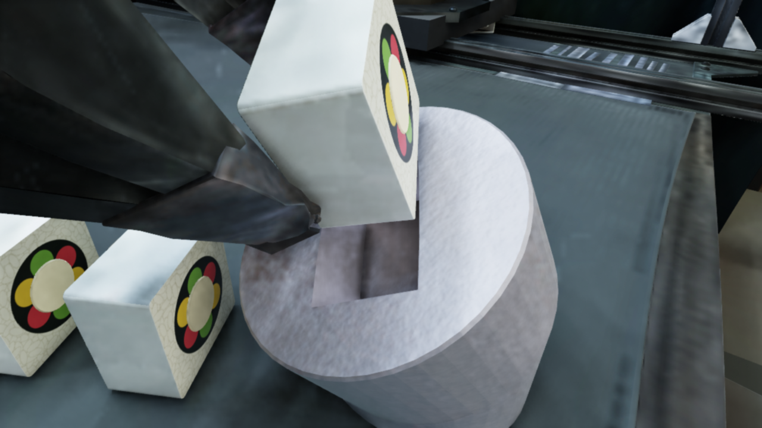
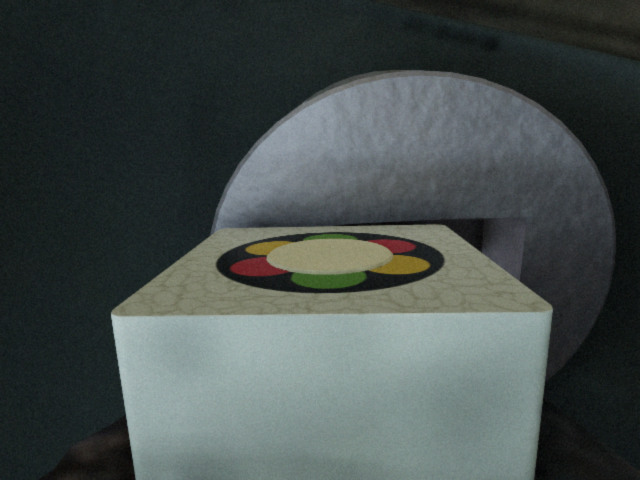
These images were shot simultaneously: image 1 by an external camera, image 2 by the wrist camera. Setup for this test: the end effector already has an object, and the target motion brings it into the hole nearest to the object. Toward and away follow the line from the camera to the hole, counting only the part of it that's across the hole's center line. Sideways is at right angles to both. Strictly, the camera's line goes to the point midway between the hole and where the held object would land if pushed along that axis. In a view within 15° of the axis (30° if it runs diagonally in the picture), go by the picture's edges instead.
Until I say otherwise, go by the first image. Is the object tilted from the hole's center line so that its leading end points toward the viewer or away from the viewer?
Away
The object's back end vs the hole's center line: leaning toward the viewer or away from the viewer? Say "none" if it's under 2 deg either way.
Toward
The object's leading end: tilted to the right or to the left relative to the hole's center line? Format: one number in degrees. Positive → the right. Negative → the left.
-7
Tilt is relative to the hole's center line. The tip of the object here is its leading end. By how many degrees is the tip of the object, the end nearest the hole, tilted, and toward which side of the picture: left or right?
7° to the left
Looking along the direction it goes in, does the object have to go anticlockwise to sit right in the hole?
Yes
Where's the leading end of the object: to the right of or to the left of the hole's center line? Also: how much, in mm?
Right, 9.4 mm
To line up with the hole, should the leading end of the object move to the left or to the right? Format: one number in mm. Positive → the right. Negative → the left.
-9.4
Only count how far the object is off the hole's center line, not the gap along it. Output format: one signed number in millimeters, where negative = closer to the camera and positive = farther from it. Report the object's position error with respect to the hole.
9.9
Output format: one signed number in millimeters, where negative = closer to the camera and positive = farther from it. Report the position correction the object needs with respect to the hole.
-9.9
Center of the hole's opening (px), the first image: [368, 218]
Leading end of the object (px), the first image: [374, 161]
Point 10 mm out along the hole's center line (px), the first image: [348, 193]
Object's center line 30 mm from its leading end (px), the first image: [329, 58]
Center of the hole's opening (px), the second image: [404, 285]
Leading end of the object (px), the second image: [332, 285]
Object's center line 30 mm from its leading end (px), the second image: [330, 380]
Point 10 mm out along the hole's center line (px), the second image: [412, 314]
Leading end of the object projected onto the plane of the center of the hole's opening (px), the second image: [332, 273]
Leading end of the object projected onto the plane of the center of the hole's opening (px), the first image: [382, 173]
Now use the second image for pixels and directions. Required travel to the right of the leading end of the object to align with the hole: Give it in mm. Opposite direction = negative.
13.0
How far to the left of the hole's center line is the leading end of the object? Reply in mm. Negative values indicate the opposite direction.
13.0
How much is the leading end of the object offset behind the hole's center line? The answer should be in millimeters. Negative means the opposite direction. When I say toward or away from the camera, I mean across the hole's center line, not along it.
-4.0
